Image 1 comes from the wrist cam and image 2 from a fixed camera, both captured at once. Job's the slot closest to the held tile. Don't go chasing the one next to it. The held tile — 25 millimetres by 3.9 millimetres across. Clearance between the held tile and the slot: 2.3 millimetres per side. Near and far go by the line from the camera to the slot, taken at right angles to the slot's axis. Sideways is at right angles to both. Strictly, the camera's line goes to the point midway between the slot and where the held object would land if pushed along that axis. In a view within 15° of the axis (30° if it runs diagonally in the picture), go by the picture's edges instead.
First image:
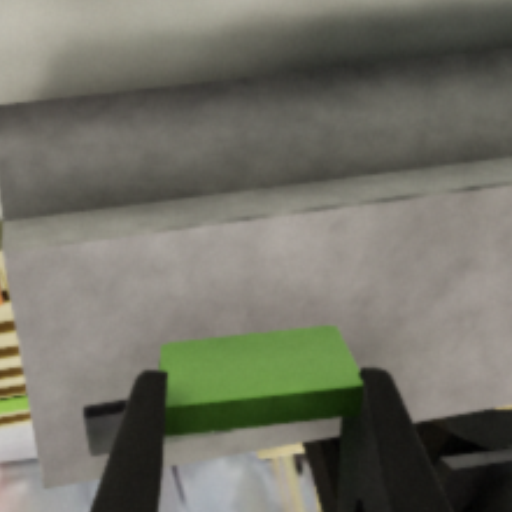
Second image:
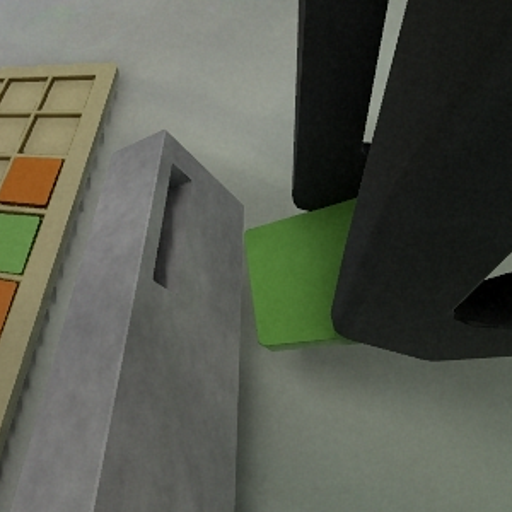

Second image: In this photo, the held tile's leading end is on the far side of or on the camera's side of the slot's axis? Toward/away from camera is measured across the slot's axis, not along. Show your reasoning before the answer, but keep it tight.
The second image: leading end at (253, 286), slot at (175, 224)
The first image: leading end at (250, 346), slot at (182, 415)
Let g be the gap along the axis, d the offset away from the second image's camera, and s the offset downward in the second image
s ≈ 15.1 mm
In the second image it looks 12.5 mm out along the axis: 0.82 g + 0.57 d - 0.06 s = 12.5
In the first image it looks -5.6 mm out along the axis: 0.42 g - 0.87 d - 0.25 s = -5.6
Solving: g = 11.1 mm, d = 7.5 mm
So: far side
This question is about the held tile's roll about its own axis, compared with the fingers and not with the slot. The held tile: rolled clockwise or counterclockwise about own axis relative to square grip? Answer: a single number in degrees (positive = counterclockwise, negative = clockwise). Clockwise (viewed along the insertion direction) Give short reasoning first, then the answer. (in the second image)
Across its leading end, its midline runs from (246, 234) to (262, 349)
Square in the fingers, that would run from (251, 239) to (257, 344)
So it's rolled about 10° counterclockwise
So: 10
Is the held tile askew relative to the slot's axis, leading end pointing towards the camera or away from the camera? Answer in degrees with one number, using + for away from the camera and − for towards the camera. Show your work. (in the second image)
Leading end at (253, 286)
10 mm back along its center line: (304, 275)
If it were straight, that would be at (305, 282)
The difference has a component of 2.0 px away from the camera
At about 1.91 px/mm, that's 2.0 / 1.91 = 1.0 mm
Its back end leans asin(1.0 / 10) = 6° that way, so its leading end points towards the camera
So: -6
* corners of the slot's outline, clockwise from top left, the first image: (82, 406), (272, 375), (276, 424), (89, 457)
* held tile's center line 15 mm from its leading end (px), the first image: (257, 382)
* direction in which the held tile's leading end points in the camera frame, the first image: [-0.08, -0.29, 0.95]
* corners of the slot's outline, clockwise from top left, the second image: (172, 162), (192, 180), (178, 296), (152, 280)
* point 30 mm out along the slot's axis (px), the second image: (322, 191)
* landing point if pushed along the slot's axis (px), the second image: (206, 289)
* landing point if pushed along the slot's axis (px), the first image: (234, 322)
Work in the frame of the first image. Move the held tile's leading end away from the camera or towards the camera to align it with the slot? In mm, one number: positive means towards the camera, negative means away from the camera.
-9.9
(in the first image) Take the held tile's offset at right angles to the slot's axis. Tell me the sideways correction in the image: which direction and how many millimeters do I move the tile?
Left, 13.6 mm
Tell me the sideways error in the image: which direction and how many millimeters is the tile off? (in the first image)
Right, 13.6 mm
